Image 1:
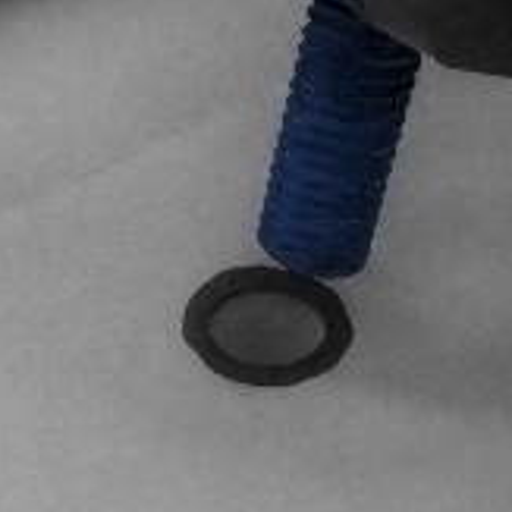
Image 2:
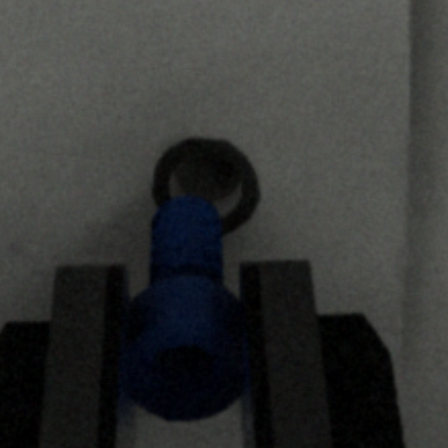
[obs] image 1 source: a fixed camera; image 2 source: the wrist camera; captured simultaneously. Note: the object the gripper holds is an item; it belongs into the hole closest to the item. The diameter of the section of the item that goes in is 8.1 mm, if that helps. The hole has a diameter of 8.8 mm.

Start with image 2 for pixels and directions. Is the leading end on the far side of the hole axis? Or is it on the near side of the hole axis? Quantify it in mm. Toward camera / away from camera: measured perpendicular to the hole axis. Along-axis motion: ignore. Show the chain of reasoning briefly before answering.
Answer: Image 2: leading end at [186, 223], hole at [205, 188]
Image 1: leading end at [310, 250], hole at [267, 323]
Let g be the gap along the axis, d the offset away from image 2's camera, and s the offset to the right in image 2
s ≈ -1.5 mm
In image 2 it looks 4.3 mm out along the axis: 0.26 g + 0.96 d + 0.02 s = 4.3
In image 1 it looks 5.4 mm out along the axis: 0.72 g + 0.36 d + 0.6 s = 5.4
Solving: g = 7.5 mm, d = 2.5 mm
Final answer: Far side, 2.5 mm

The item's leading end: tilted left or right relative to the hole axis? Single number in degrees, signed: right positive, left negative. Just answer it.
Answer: -6

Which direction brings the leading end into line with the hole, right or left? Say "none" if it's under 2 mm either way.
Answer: none

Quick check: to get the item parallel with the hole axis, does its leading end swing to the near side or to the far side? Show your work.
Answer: If it were straight, the item would be seen about 17° from end-on
It's seen about 31° from end-on
Its rear end leans 31 - 17 = 14° to the far side, so its leading end points to the near side
Final answer: Far side
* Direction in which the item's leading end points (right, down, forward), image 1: [-0.13, 0.86, 0.50]
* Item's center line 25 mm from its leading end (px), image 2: [188, 351]
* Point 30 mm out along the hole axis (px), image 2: [192, 267]
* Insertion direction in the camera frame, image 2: [0.09, -0.36, 0.93]
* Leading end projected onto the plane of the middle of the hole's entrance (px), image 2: [189, 205]
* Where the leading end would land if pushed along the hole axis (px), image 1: [305, 326]

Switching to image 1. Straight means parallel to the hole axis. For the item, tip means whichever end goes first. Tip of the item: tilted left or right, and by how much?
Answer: Left by 8°
